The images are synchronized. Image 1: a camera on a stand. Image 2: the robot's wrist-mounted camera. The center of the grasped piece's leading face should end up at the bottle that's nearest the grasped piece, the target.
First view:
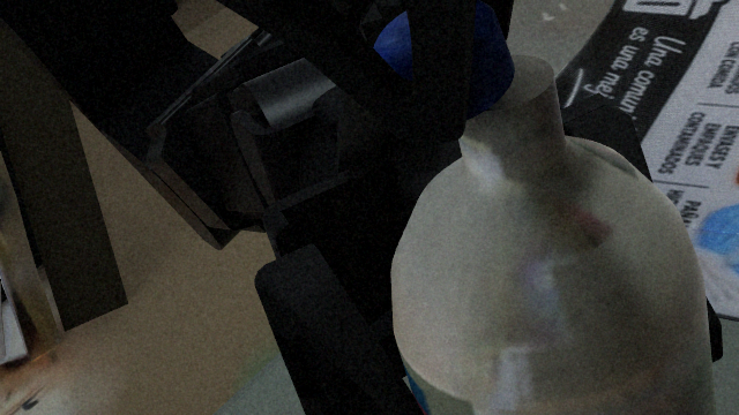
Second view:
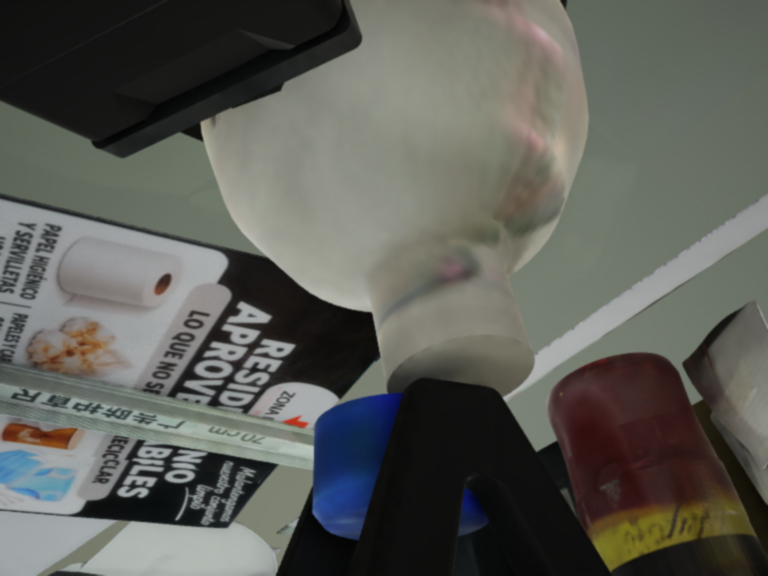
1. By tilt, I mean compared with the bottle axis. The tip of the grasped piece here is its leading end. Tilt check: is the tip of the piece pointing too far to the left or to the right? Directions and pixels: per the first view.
right
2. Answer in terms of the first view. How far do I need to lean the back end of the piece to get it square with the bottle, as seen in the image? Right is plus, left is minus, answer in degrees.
8°
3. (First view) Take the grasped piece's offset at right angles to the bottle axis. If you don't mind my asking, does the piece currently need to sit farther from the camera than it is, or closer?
farther
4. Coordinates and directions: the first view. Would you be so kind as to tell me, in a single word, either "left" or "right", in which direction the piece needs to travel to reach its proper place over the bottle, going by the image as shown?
right
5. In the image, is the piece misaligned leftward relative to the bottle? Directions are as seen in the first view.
Yes
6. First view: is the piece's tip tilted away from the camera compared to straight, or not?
yes
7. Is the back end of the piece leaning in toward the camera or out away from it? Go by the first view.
toward
